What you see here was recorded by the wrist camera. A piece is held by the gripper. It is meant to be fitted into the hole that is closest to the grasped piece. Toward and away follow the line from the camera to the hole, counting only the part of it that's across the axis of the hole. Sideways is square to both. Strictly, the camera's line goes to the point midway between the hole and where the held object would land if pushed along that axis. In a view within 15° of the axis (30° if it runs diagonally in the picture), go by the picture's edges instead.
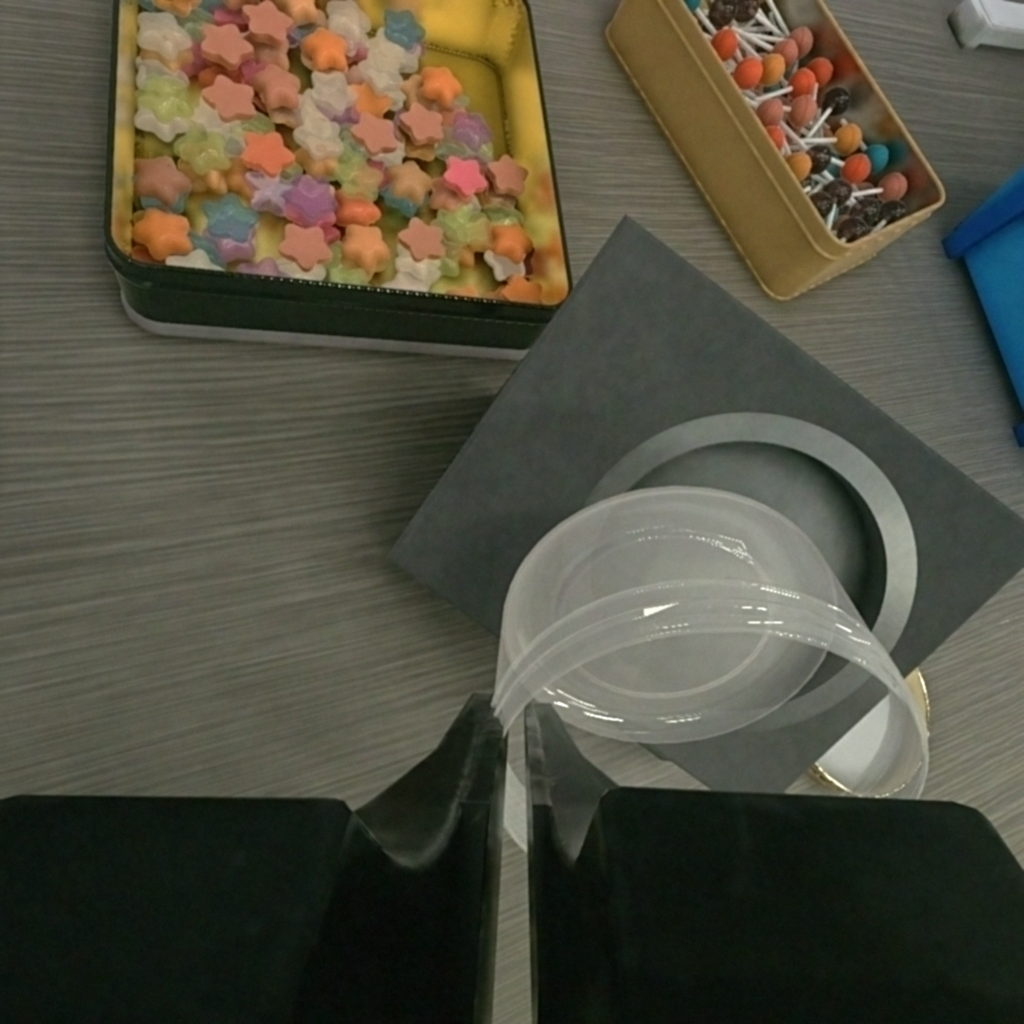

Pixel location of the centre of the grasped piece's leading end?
(661, 614)
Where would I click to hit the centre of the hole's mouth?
(733, 583)
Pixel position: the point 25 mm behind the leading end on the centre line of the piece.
(676, 685)
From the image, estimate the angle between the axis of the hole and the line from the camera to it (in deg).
24
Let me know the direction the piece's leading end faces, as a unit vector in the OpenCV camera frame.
[0.06, -0.51, 0.86]
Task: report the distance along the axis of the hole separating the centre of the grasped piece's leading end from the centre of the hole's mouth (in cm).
2.19
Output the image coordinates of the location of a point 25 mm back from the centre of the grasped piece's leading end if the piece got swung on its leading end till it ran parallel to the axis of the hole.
(672, 659)
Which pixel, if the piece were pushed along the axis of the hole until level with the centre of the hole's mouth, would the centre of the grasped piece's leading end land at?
(653, 583)
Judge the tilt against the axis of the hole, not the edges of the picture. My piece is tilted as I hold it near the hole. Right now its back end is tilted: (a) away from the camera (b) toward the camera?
a
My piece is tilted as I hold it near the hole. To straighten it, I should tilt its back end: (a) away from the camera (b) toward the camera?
b
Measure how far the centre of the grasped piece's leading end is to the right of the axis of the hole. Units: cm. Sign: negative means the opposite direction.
-2.10
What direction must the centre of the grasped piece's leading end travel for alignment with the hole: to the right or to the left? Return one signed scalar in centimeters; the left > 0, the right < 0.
-2.10
